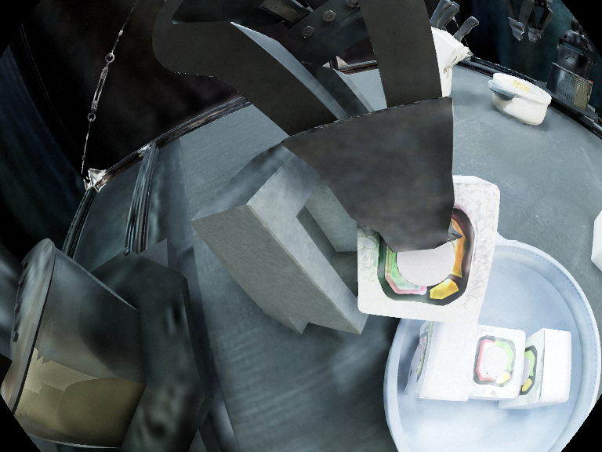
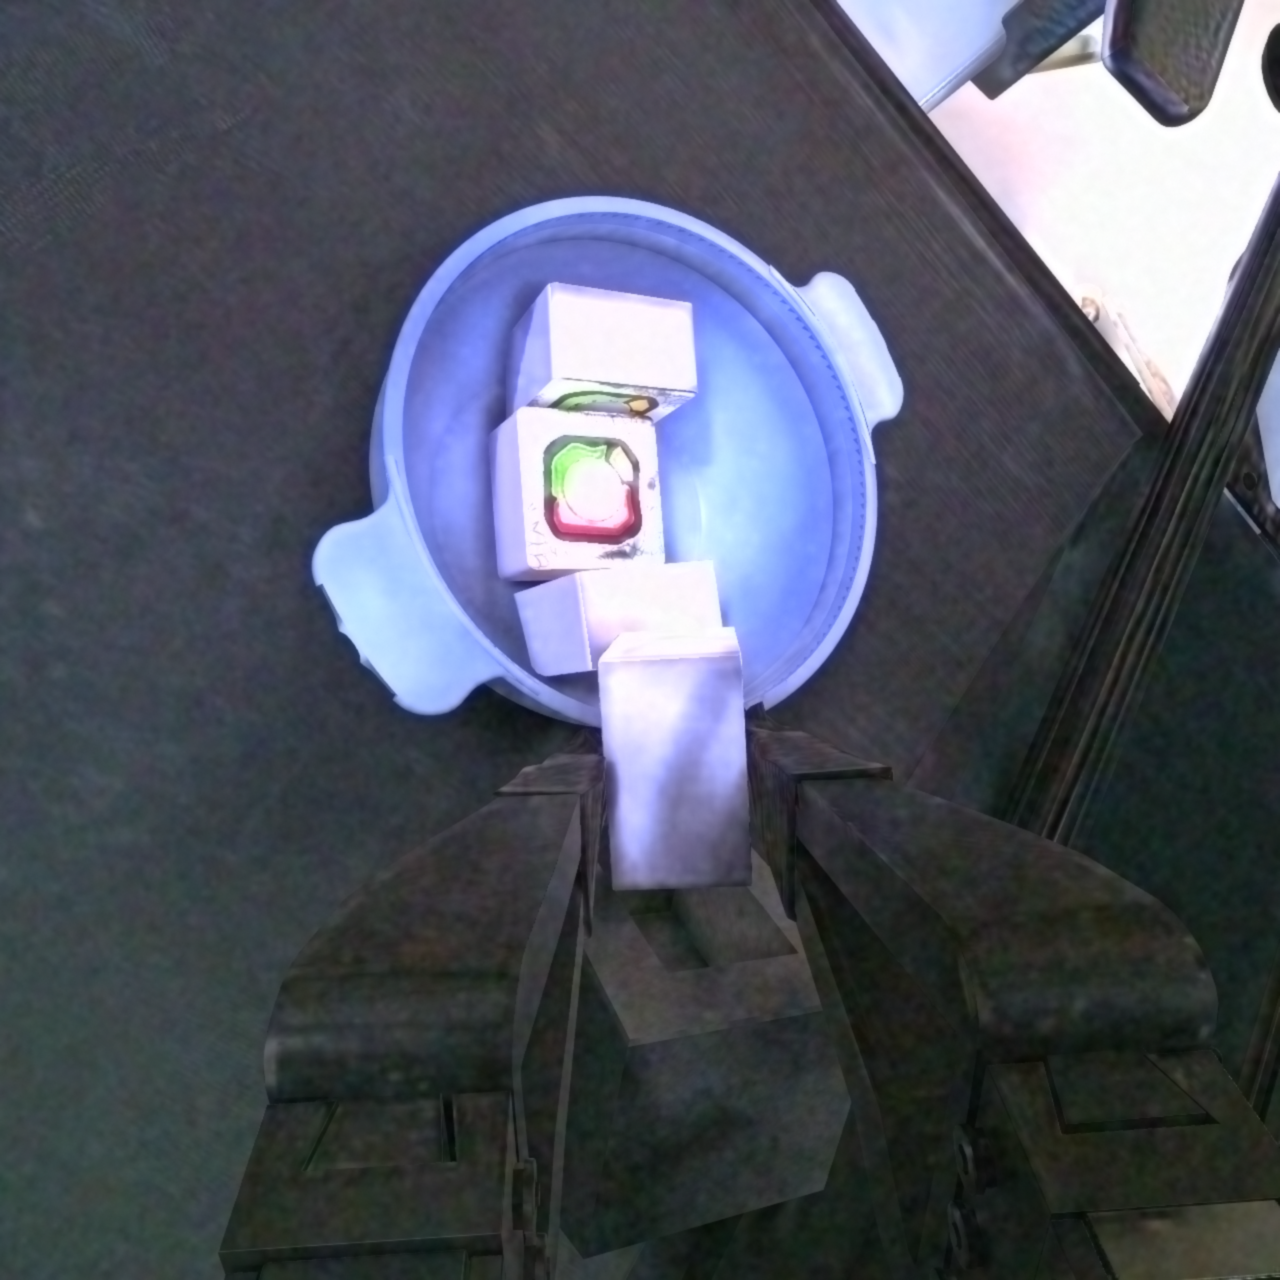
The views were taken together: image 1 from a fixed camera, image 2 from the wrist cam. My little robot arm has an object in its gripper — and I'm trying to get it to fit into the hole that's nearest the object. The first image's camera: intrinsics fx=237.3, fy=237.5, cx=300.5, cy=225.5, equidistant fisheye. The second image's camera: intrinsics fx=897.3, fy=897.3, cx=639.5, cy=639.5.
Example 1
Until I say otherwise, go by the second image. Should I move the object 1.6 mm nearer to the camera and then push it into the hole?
Not yet. Tilt the object's back end 15° to the right and 10° nearer to the camera, pivoting on its leading end. Roll it 28° anticlockwise, as seen from its back end. Then make that move, and slide it straight in.
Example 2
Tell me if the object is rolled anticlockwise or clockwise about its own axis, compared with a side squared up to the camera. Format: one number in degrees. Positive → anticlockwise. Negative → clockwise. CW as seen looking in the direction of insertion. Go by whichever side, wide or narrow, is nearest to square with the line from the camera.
-3
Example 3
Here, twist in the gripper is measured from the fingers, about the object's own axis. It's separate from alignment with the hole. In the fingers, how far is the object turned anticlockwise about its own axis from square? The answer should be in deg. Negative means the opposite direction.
-6
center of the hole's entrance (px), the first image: [347, 237]
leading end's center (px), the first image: [366, 241]
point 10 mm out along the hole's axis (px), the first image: [374, 235]
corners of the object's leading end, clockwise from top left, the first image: [354, 183], [371, 176], [373, 278], [357, 311]
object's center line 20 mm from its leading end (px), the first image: [430, 244]
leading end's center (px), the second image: [685, 848]
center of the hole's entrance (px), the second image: [680, 885]
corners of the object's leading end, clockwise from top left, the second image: [632, 816], [743, 812], [753, 890], [612, 894]
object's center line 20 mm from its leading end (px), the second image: [679, 737]
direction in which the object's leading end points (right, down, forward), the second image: [0.06, 0.99, 0.12]
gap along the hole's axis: 6.4 mm
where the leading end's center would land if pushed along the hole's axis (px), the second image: [678, 879]
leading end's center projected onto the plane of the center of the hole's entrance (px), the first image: [349, 242]
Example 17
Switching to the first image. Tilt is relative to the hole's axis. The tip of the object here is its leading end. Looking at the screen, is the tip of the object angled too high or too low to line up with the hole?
Too high
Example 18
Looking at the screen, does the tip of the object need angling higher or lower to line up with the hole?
Lower
